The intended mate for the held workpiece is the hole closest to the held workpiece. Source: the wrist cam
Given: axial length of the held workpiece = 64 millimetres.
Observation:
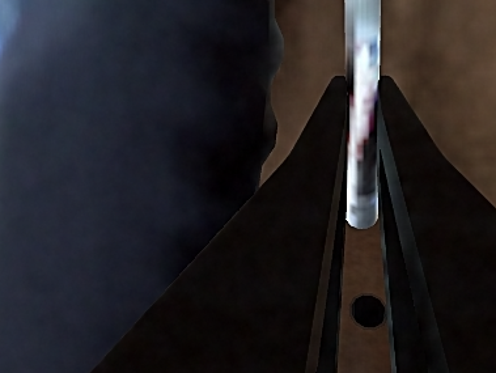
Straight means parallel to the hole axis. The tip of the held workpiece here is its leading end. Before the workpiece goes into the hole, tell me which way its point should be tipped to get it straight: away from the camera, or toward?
Toward

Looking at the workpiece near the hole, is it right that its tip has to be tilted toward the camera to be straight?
Yes

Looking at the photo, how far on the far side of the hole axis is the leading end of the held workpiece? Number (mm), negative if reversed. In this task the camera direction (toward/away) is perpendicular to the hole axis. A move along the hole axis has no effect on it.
+1.6

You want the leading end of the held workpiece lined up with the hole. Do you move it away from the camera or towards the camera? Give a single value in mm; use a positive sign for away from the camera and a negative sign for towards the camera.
-1.6

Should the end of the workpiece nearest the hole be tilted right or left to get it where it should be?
left

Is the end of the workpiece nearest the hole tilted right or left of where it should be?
right
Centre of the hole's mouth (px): (368, 310)
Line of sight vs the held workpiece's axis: 45 degrees
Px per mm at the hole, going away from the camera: 4.0
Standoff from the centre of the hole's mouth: 22.7 mm
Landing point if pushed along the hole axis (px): (354, 302)
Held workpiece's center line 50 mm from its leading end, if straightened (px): (378, 13)
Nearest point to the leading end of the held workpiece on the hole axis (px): (375, 226)
